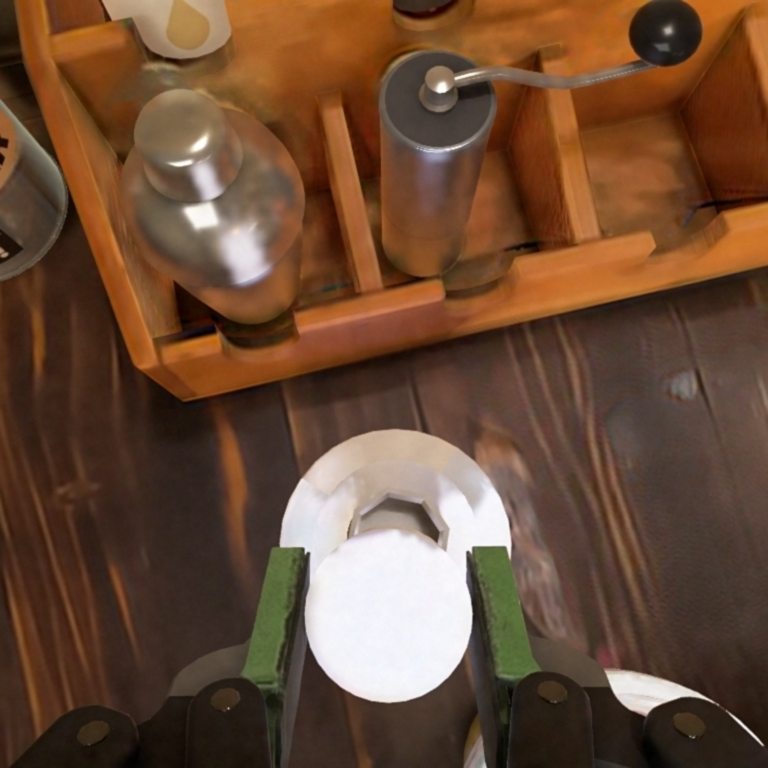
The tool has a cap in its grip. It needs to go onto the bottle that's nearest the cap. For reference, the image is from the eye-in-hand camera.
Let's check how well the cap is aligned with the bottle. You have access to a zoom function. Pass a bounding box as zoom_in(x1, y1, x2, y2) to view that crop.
zoom_in(210, 370, 590, 750)
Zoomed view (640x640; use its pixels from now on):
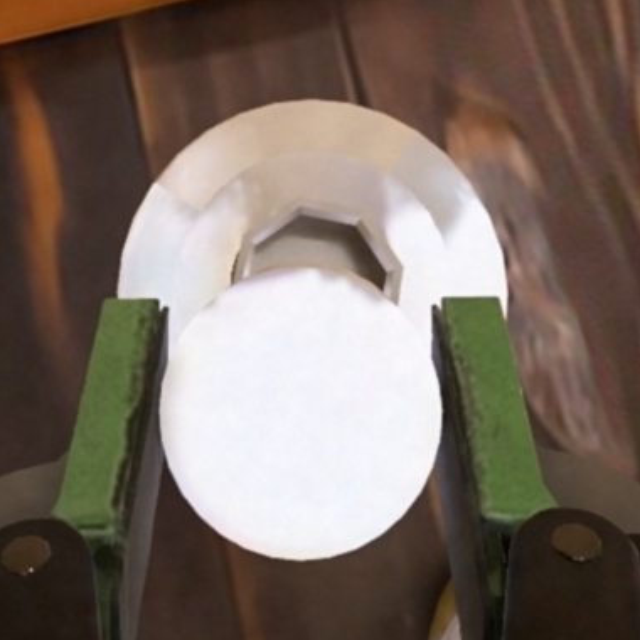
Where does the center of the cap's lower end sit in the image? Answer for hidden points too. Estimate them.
(302, 388)
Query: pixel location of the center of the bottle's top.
(316, 285)
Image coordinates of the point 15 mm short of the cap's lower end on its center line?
(300, 406)
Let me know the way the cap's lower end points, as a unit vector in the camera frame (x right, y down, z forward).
[0.03, 0.16, 0.99]
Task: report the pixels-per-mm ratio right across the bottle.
6.5
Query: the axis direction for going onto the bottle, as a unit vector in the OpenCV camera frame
[0.01, 0.23, 0.97]
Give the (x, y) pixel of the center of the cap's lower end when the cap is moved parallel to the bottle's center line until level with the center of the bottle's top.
(302, 378)
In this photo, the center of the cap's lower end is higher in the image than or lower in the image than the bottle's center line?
lower
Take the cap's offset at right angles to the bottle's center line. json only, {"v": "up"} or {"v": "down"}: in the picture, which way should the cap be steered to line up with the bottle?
{"v": "up"}
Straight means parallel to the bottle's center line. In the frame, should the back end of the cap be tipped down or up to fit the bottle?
up
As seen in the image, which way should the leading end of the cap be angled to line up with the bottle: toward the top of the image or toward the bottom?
bottom
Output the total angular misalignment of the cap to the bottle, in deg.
4.4
